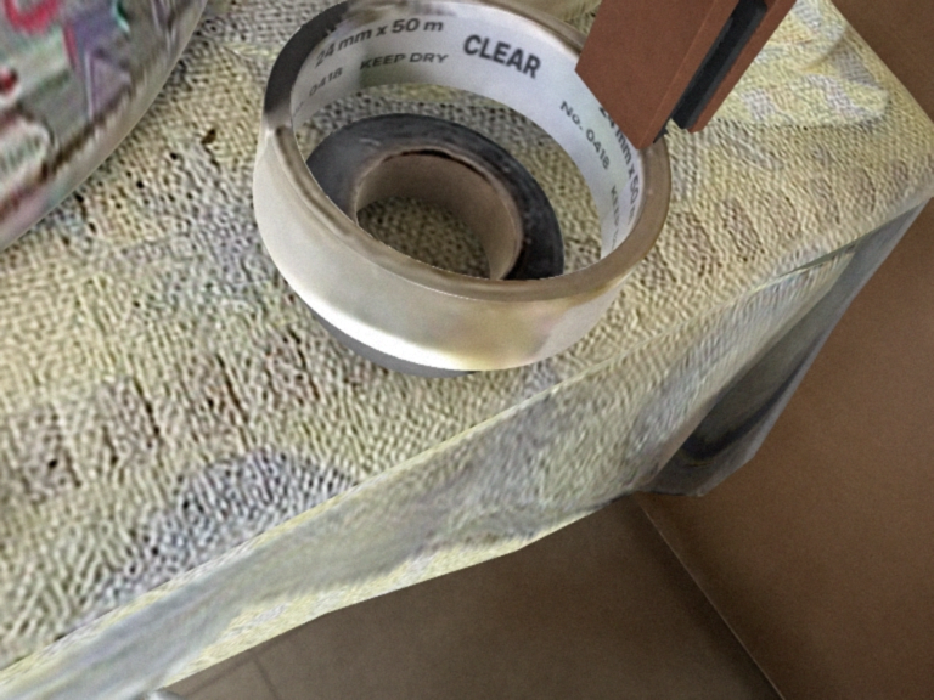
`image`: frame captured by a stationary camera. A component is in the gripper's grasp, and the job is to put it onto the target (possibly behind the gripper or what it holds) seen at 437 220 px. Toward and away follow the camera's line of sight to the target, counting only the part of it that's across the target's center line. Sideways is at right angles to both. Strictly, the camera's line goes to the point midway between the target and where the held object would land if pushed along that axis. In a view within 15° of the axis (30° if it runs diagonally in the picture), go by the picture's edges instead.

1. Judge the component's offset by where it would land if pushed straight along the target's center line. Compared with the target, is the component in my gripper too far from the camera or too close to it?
It's too far from the camera.
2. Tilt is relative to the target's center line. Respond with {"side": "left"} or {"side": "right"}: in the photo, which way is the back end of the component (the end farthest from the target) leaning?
{"side": "left"}
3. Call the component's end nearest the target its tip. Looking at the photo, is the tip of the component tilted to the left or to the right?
To the right.
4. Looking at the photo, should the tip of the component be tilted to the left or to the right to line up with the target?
To the left.
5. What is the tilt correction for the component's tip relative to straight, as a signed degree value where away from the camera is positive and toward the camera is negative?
+2°
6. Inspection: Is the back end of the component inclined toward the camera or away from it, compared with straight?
The back end is inclined 2° away from the camera.
